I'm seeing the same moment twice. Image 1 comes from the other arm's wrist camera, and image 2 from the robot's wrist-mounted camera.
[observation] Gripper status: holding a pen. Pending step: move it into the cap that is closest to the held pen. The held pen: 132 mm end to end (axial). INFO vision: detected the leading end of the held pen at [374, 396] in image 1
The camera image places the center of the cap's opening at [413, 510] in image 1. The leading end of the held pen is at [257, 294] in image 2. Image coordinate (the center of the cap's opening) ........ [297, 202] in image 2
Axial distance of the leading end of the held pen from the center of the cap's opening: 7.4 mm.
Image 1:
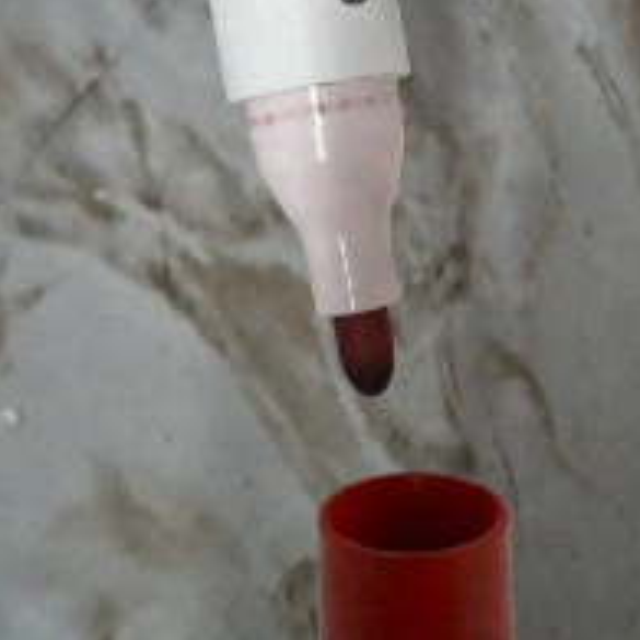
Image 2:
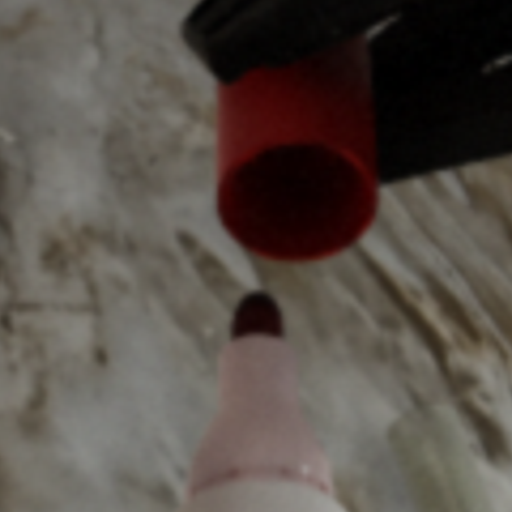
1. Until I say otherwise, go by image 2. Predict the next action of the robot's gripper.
Tilt the pen's rear end 10° towards the camera, pivoting on its leading end. Shift the pen 4 mm right and 6 mm towards the camera. Then slide it straight in.
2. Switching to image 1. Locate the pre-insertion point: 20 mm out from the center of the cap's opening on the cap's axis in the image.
[409, 267]
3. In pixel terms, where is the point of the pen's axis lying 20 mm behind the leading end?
[333, 165]
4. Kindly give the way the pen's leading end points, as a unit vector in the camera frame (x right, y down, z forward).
[0.17, 0.98, 0.05]
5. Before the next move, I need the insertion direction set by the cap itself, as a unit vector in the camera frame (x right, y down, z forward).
[0.01, 0.99, 0.14]
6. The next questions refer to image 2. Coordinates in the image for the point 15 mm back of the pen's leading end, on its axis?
[258, 418]
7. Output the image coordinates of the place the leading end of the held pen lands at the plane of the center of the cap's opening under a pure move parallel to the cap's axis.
[257, 249]
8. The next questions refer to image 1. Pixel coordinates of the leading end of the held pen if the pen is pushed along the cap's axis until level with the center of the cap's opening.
[376, 478]
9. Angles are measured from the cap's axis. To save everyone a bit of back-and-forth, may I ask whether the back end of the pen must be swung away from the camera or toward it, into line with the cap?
Toward
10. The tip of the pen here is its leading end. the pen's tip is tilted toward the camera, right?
yes
